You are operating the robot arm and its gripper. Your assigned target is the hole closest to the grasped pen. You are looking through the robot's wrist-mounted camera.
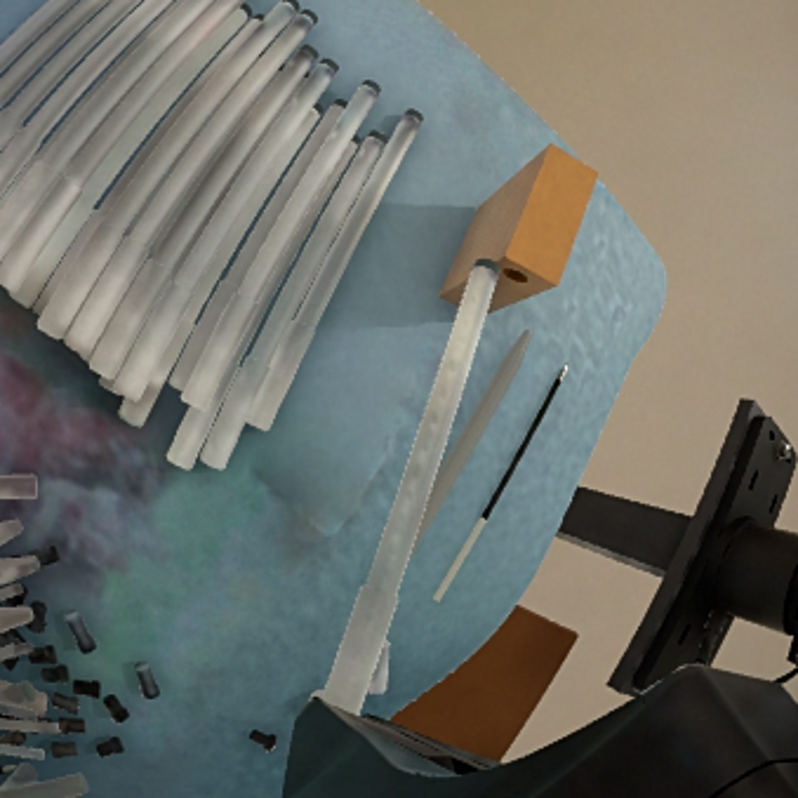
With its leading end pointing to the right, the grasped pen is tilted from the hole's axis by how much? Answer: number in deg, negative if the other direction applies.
-5
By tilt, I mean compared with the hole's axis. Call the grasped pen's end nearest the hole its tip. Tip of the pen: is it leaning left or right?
Left.
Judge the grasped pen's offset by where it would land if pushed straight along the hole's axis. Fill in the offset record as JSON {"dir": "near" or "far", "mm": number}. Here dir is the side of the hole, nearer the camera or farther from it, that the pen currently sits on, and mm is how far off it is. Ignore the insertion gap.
{"dir": "near", "mm": 6.2}
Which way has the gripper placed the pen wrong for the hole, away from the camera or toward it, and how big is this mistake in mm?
Toward the camera, 6.2 mm.
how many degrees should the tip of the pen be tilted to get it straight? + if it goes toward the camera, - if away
+13°
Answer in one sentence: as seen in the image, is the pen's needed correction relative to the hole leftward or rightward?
Its needed correction is rightward.
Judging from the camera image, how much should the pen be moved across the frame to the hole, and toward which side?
9.7 mm toward the right
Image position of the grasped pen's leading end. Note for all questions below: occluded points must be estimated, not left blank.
[487, 264]
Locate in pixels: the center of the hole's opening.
[515, 275]
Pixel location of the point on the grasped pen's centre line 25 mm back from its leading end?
[466, 330]
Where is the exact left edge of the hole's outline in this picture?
[502, 270]
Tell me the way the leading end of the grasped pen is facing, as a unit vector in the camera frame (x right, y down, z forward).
[0.30, -0.85, 0.42]
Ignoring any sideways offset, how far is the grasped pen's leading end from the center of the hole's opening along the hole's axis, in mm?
2.7 mm
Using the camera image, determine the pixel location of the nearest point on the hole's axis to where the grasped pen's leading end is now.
[512, 282]
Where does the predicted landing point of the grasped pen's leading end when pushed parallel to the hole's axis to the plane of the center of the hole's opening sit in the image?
[490, 257]
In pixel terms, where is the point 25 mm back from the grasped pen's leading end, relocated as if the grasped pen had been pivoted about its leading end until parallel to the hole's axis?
[457, 334]
